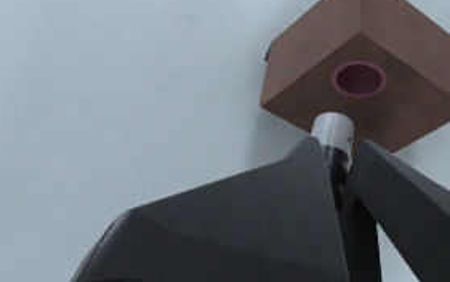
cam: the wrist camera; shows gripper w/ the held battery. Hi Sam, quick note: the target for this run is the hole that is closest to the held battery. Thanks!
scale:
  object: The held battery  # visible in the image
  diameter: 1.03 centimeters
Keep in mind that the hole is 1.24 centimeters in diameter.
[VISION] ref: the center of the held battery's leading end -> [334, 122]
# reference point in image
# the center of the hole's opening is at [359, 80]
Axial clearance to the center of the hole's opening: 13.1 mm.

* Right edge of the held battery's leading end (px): [355, 124]
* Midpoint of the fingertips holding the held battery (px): [330, 162]
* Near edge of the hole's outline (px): [360, 64]
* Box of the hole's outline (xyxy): [336, 64, 382, 94]
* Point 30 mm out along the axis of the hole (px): [357, 179]
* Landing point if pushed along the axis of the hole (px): [337, 82]
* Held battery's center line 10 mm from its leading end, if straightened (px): [332, 156]
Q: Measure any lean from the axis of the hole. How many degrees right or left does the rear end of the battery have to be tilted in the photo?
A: 5.8° right.
